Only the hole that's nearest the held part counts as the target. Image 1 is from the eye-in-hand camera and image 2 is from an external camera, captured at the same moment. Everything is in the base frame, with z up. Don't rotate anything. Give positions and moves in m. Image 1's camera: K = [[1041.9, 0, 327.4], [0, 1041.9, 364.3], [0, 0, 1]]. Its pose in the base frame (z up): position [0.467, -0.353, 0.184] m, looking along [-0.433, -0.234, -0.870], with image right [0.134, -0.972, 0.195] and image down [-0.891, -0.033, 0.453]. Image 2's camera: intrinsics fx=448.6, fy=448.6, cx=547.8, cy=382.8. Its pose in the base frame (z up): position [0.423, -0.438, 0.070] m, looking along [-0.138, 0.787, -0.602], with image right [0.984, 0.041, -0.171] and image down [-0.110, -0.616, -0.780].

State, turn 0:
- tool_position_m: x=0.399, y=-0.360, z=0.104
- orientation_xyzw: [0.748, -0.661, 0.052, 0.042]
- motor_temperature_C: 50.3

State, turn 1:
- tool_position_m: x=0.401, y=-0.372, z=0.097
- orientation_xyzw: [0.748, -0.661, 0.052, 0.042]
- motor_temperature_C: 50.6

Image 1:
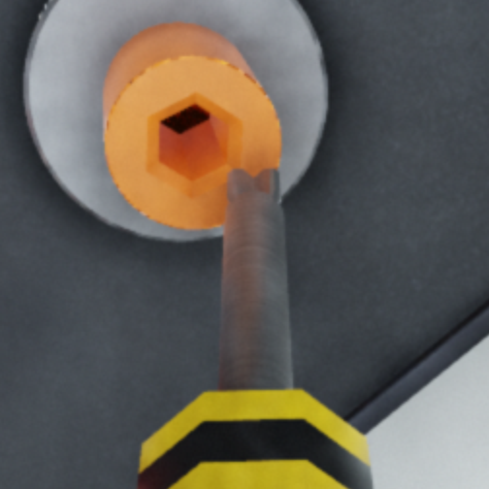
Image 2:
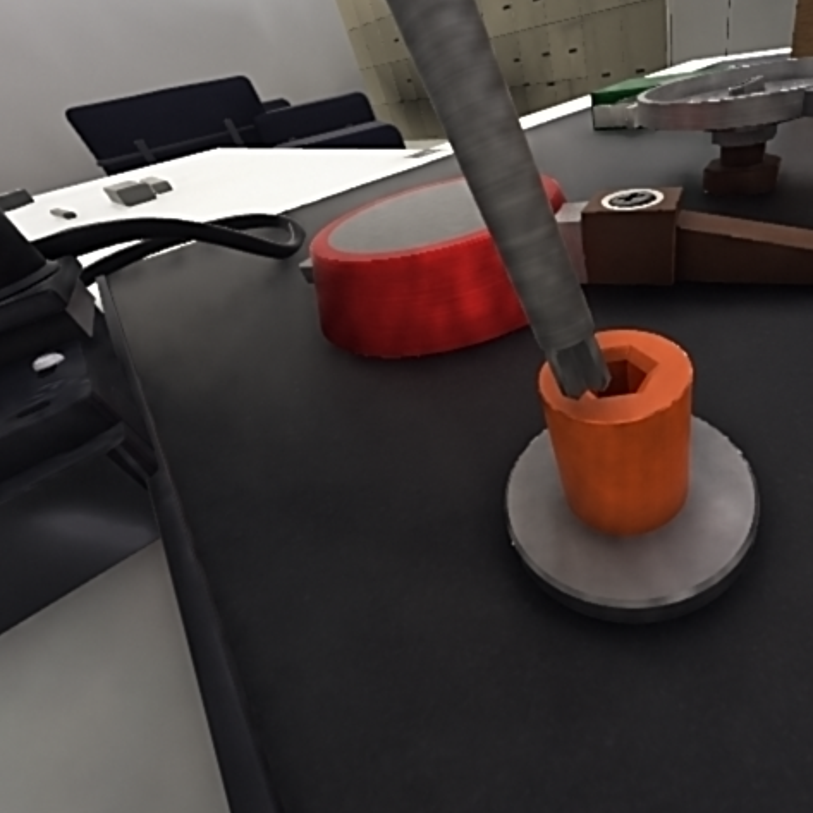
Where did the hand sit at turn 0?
x=0.399, y=-0.360, z=0.104
